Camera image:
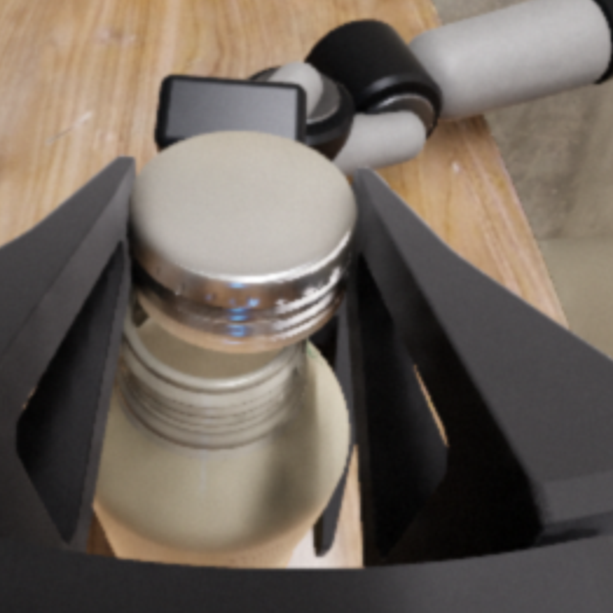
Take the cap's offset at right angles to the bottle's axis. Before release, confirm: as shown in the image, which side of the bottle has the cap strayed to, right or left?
Right

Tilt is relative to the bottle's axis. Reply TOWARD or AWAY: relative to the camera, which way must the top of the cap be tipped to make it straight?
TOWARD

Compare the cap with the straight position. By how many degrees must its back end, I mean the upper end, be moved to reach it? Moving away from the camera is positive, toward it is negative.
-5°

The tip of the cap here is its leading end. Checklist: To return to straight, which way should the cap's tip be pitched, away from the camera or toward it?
The tip should be pitched 5° away from the camera.

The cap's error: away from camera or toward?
Away from the camera.

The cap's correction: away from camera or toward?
Toward the camera.
